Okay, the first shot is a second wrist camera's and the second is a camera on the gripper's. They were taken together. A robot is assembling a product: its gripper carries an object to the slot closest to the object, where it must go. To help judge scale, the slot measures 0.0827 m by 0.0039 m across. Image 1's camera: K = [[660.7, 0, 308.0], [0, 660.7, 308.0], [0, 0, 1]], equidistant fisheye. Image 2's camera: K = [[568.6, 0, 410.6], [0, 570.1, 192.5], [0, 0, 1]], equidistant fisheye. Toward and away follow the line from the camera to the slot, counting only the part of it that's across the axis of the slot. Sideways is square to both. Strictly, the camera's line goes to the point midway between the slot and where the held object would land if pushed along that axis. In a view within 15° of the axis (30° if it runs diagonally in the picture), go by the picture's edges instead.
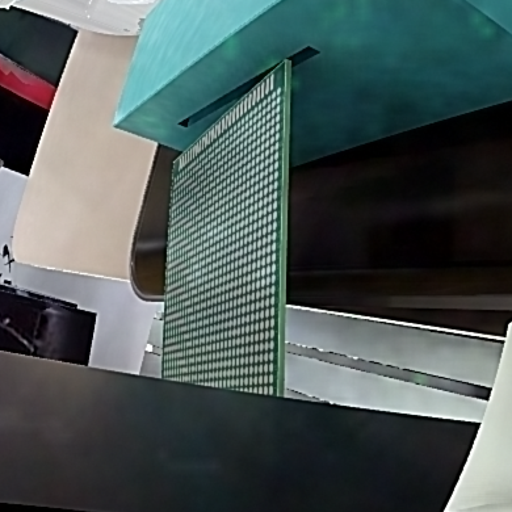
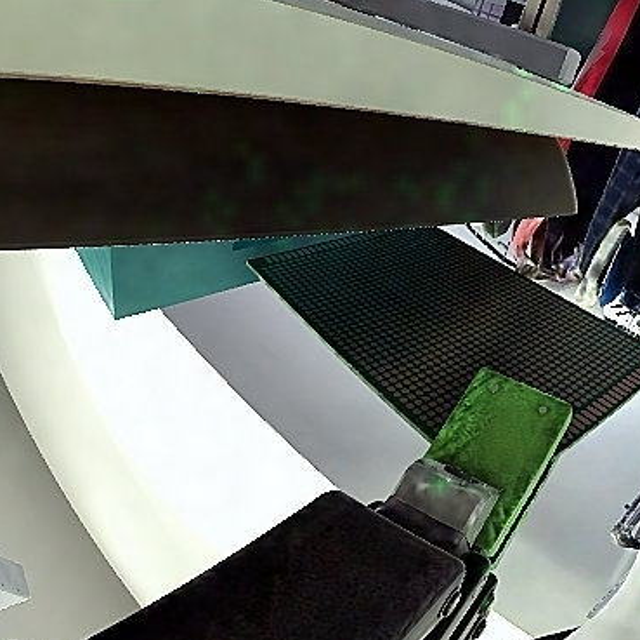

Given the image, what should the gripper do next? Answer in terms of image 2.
Tilt the object's rear end 10° to the far side, pivoting on its leading end. Turn it 4° clockwise, as seen from its rear end. Shift the object 0.25 cm to the near side. Then push it straight in.

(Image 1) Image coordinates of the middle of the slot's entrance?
(236, 93)

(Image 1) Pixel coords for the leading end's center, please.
(222, 118)

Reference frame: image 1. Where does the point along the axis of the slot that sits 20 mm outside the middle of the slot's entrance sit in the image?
(222, 152)

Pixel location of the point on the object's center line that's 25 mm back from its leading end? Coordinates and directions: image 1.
(217, 196)

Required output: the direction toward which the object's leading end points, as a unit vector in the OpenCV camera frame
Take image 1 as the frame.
[0.01, -0.99, 0.17]

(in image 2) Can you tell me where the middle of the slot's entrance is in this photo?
(324, 225)

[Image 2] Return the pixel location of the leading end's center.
(342, 239)

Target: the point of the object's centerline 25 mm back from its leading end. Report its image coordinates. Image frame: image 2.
(380, 267)

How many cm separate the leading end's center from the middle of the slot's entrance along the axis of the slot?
0.90 cm

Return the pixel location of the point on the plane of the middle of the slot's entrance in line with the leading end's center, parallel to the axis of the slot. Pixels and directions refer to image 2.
(327, 228)

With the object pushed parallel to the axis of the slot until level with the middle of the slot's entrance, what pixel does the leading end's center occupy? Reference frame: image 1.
(229, 92)
